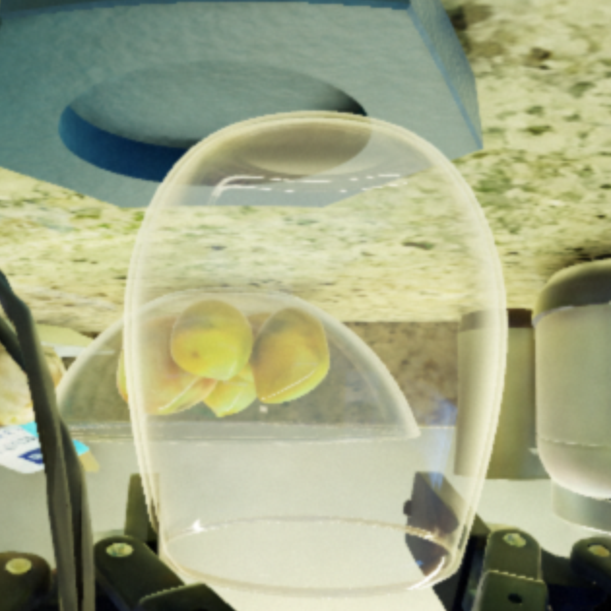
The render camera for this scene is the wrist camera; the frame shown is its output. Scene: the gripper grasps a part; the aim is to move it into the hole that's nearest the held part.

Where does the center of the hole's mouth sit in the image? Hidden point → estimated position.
(215, 136)

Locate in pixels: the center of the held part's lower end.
(314, 149)

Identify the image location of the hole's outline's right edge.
(370, 138)

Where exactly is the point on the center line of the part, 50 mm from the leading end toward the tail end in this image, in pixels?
(315, 367)

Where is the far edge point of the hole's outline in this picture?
(225, 186)

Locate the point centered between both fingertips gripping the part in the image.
(286, 496)

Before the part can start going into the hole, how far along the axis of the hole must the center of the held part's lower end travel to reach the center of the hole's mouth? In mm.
2.8 mm

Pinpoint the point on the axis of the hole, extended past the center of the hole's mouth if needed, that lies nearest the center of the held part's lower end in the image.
(215, 147)

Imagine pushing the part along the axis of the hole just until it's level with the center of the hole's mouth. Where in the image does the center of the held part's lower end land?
(313, 138)

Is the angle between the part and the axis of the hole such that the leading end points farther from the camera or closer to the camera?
closer

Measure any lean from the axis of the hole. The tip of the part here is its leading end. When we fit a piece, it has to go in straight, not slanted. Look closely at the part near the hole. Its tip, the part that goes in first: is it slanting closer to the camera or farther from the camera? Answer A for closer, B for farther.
A
